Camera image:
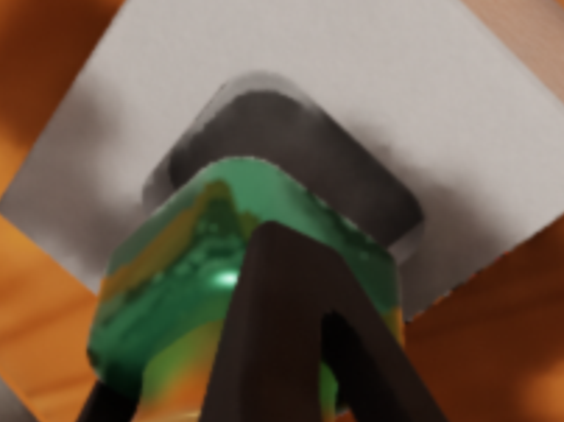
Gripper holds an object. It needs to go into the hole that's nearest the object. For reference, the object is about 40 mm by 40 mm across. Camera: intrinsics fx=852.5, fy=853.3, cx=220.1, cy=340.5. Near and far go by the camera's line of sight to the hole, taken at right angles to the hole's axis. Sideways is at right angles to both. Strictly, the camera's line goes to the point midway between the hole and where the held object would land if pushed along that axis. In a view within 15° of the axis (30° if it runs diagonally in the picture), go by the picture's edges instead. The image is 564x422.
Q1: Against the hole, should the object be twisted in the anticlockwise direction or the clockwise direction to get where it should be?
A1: anticlockwise
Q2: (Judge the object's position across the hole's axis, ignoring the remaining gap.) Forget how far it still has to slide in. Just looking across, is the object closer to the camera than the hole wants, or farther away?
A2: farther away
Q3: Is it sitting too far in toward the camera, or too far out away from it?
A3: Too far out away from it
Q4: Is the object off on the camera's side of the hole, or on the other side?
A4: the other side
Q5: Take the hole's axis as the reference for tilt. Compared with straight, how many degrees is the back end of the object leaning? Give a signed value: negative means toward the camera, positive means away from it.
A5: +4°
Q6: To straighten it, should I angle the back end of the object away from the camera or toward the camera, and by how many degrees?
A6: Toward the camera, 4 degrees
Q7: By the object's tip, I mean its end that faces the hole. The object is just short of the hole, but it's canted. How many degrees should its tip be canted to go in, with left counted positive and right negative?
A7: -18°
